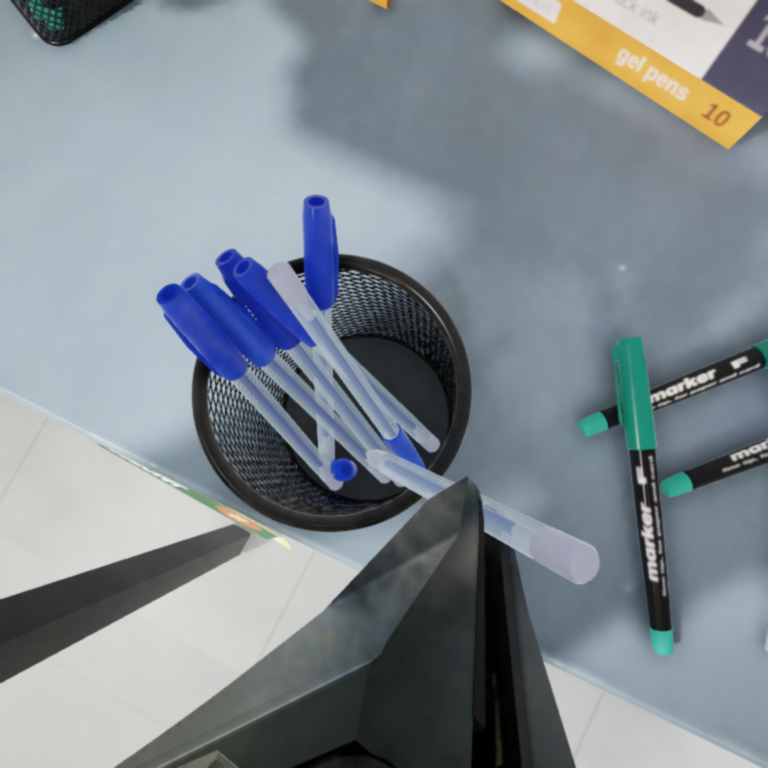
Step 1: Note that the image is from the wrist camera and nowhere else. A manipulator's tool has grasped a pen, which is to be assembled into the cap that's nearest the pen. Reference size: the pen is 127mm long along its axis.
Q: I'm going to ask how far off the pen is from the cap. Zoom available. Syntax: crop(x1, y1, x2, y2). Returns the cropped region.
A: crop(310, 400, 410, 500)
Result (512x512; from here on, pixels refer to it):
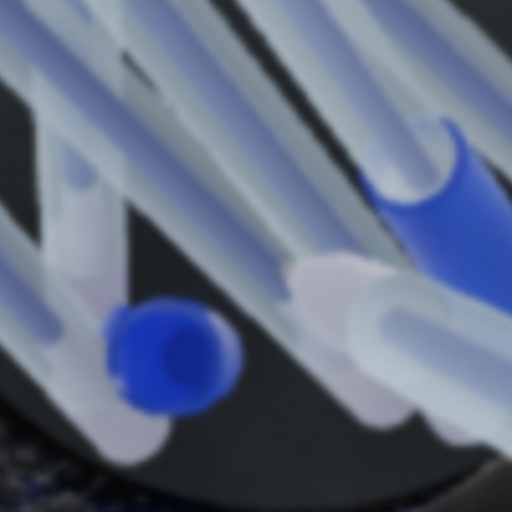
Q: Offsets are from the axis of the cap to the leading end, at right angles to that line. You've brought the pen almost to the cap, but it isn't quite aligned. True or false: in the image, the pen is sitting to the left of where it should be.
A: False
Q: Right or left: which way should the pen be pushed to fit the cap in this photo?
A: It should be pushed to the left.
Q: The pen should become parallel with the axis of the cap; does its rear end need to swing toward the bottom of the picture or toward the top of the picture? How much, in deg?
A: 11 degrees up
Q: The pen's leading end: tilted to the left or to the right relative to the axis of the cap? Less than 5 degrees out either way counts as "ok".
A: Left
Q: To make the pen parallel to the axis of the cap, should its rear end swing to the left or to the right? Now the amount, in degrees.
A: 21 degrees left
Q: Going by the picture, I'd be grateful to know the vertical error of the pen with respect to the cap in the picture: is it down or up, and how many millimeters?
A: Up, 6.6 mm
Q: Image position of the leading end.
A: (283, 268)
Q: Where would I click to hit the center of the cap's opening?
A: (164, 357)
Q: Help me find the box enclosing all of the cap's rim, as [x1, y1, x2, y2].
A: [117, 309, 210, 405]
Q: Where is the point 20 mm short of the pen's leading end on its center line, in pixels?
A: (374, 314)
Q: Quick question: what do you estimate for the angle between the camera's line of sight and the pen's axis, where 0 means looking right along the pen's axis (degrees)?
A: 21
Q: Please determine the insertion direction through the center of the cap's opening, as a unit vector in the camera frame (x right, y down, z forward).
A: [0.01, 0.15, 0.99]
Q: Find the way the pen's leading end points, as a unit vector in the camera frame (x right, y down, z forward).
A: [-0.34, -0.05, 0.94]
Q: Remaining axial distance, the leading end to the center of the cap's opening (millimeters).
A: Unclear from nearly end-on: roughly 1 to 26 mm. A look from the side would help.
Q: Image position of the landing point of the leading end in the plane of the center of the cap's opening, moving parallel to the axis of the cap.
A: (292, 274)
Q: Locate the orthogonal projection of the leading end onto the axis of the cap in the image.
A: (145, 356)
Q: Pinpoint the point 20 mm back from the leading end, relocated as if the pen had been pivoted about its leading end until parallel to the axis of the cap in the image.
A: (270, 258)
